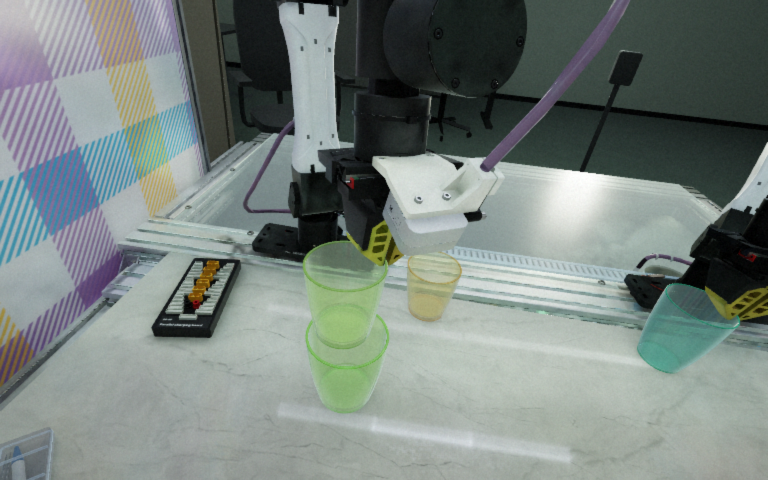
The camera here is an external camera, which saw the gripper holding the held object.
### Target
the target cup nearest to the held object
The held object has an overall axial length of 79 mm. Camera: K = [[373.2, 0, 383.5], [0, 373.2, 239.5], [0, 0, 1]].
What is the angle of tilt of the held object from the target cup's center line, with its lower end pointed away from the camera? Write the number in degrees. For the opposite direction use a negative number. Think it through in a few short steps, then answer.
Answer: If it were straight, the held object would be seen about 43° from end-on
It's seen about 44° from end-on
Its tail end leans 44 - 43 = 1° away from the camera, so its lower end points towards the camera
Answer: -1
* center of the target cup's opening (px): (347, 333)
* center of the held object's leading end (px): (342, 328)
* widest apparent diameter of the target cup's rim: 79 px
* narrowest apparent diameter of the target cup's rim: 60 px
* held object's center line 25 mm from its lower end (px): (343, 309)
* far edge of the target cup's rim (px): (348, 305)
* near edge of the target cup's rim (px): (346, 366)
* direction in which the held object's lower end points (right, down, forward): [-0.09, 0.84, 0.53]
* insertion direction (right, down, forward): [-0.09, 0.83, 0.55]
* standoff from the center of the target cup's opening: 8.7 mm
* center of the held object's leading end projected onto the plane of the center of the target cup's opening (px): (342, 334)
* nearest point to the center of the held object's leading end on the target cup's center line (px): (348, 327)
